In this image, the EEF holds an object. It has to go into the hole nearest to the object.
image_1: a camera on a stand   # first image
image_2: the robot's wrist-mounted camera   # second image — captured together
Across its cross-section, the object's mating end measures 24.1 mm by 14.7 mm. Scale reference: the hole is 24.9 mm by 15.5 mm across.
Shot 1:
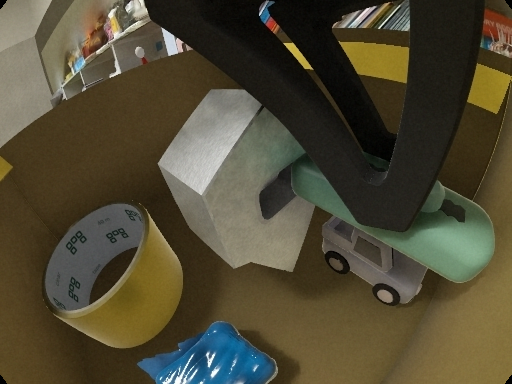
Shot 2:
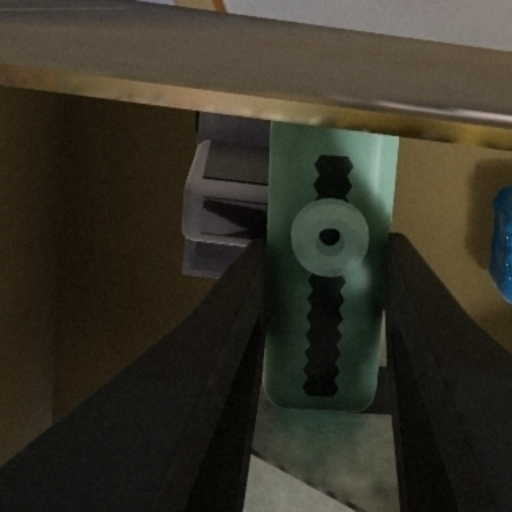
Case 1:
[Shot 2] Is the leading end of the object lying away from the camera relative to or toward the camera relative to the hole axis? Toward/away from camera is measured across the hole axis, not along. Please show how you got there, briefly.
Shot 2: leading end at (318, 396), hole at (369, 388)
Shot 1: leading end at (305, 162), hole at (285, 187)
Let g be the gap along the axis, d the offset away from shot 2's camera, and s the offset to the right in shot 2
s ≈ -11.1 mm
In shot 2 it looks -3.1 mm out along the axis: 0.78 g + 0.63 d + 0.03 s = -3.1
In shot 1 it looks -11.2 mm across the axis (down is positive): 0.76 d + 0.65 s = -11.2
Solving: g = 0.7 mm, d = -5.2 mm
Answer: toward
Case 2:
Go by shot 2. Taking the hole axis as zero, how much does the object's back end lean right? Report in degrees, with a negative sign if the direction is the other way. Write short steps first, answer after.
Leading end at (318, 396)
50 mm back along its center line: (331, 175)
If it were straight, that would be at (329, 180)
The difference has a component of 1.1 px right
At about 5.03 px/mm, that's 1.1 / 5.03 = 0.2 mm
Its back end leans asin(0.2 / 50) = 0° that way
Answer: 0
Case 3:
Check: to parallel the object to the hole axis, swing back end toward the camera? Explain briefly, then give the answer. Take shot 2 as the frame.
If it were straight, the object would be seen about 50° from end-on
It's seen about 53° from end-on
Its back end leans 53 - 50 = 3° away from the camera, so its leading end points toward the camera
Answer: yes
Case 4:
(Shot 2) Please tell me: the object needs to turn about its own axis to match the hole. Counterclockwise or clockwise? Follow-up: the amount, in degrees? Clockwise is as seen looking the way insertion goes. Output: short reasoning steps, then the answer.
Across its leading end, its midline runs from (270, 394) to (366, 399)
Matched to the hole, that would run from (270, 394) to (366, 399)
So it's rolled about 0°
Answer: 0 degrees
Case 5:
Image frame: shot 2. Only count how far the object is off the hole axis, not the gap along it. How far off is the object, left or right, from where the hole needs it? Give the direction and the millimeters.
11.1 mm left
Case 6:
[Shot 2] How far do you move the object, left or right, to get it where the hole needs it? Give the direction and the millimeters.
11.1 mm right
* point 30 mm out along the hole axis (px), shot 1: (366, 224)
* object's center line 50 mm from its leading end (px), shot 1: (437, 225)
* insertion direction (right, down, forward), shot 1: [-0.70, -0.35, 0.62]
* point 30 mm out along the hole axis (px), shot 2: (378, 267)
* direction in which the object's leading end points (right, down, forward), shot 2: [-0.05, 0.98, 0.19]
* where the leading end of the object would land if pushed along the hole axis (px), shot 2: (318, 399)
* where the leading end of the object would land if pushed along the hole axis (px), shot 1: (304, 162)
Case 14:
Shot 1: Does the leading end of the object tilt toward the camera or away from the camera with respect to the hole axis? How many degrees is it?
toward, 2 degrees
